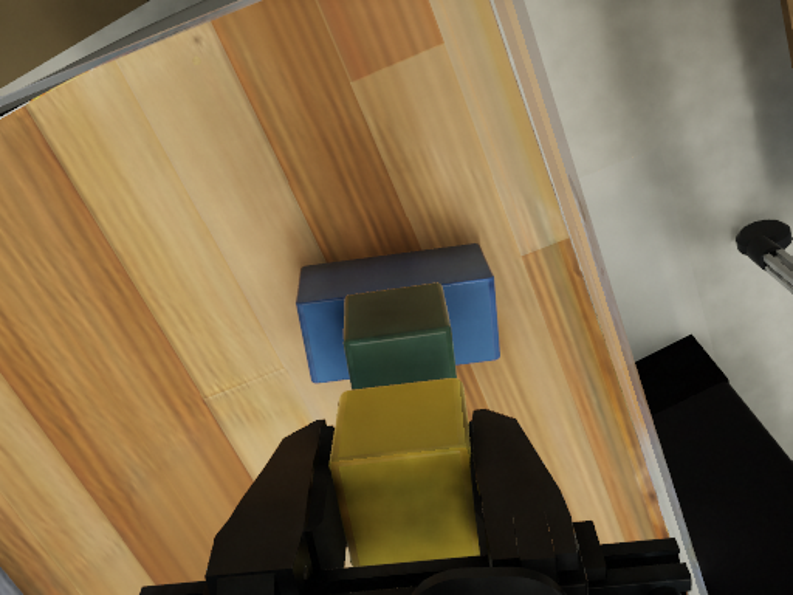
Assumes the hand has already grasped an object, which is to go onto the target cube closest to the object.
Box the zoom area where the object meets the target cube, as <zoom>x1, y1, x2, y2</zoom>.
<zoom>250, 280, 550, 580</zoom>
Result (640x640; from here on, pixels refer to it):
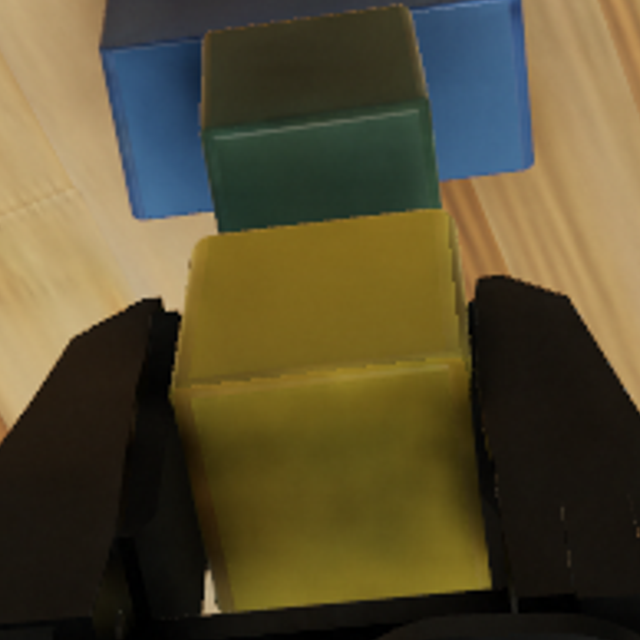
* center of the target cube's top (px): (329, 220)
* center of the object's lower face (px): (340, 330)
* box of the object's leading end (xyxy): [189, 201, 482, 450]
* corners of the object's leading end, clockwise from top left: (189, 233), (453, 201), (482, 423), (235, 450)
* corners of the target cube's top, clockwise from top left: (198, 132), (430, 99), (453, 303), (235, 333)
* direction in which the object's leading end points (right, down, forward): [0.02, -0.41, 0.91]
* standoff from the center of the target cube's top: 23.7 mm
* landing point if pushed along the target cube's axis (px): (328, 222)
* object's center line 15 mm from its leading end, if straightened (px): (348, 412)
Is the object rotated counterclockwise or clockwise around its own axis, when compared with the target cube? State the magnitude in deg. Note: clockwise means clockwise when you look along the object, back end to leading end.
1 deg counterclockwise
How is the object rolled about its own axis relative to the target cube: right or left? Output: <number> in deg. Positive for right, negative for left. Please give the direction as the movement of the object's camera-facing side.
-1
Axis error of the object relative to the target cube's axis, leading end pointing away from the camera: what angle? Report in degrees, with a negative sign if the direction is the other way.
1
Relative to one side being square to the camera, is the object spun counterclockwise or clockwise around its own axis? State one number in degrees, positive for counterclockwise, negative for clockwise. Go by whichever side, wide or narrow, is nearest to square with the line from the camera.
9
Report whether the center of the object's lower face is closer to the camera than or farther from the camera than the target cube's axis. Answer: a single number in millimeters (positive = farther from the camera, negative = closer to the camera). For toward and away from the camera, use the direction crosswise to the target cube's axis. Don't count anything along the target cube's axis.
0.2
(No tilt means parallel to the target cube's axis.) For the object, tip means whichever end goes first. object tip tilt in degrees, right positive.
4
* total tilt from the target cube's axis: 4 deg
